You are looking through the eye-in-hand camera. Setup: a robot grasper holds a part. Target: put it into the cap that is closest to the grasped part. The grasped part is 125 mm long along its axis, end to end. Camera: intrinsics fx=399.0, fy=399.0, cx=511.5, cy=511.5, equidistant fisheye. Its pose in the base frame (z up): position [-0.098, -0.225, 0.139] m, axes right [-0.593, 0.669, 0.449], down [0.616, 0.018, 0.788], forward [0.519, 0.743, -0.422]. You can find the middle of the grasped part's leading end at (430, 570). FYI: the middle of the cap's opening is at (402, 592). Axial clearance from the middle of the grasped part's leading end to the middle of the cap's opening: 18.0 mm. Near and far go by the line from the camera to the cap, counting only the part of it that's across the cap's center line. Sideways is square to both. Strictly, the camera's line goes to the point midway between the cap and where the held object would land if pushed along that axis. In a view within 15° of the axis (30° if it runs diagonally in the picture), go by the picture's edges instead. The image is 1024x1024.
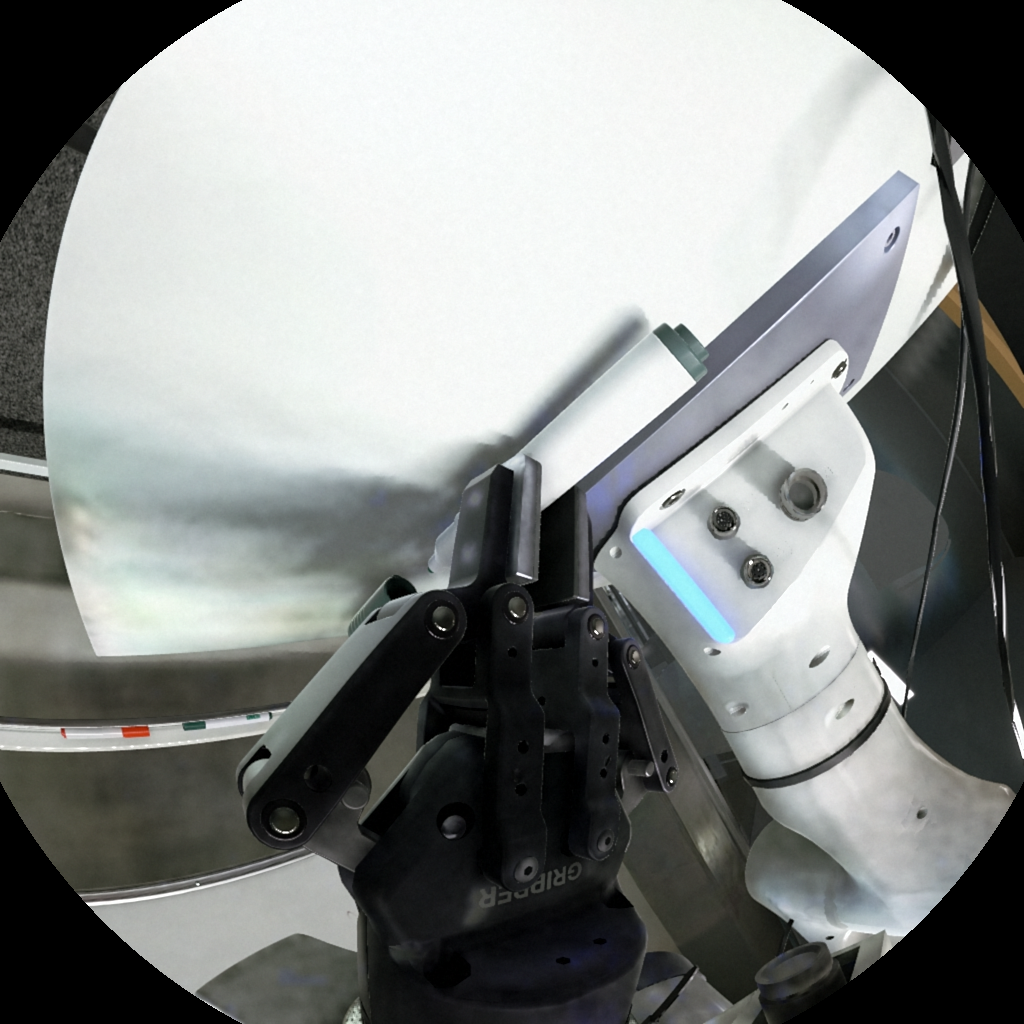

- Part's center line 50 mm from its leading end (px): (510, 500)
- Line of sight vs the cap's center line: 44 degrees
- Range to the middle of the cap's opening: 17.2 cm
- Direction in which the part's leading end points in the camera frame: [-0.64, 0.55, 0.53]
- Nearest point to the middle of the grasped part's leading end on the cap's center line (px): (424, 570)
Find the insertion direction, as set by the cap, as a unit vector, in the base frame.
[1.00, -0.09, 0.01]
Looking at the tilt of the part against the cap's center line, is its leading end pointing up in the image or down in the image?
Up
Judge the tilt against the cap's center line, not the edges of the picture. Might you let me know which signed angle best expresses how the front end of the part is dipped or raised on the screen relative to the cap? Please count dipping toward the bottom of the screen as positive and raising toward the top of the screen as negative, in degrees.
-2°
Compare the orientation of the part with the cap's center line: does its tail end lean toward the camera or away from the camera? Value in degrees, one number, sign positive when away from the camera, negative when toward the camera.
-6
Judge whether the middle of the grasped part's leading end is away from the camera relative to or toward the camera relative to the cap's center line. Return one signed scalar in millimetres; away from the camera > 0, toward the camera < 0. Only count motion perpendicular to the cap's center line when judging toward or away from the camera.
2.4
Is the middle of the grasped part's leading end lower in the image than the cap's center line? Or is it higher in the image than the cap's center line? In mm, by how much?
Lower, 1.8 mm
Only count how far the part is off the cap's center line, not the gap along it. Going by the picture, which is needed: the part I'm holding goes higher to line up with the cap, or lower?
higher
